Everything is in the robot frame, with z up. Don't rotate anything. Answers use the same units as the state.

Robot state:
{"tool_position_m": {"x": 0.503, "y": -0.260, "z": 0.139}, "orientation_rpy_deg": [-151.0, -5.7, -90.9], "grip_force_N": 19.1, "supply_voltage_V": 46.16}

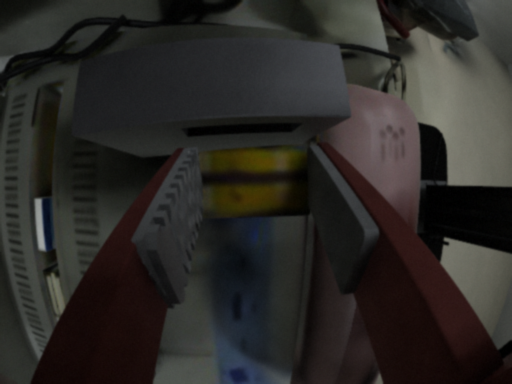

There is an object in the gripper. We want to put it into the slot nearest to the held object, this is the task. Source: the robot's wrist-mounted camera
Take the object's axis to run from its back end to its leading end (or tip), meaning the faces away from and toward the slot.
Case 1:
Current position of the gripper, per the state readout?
{"x": 0.503, "y": -0.260, "z": 0.139}
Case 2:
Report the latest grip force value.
19.1 N
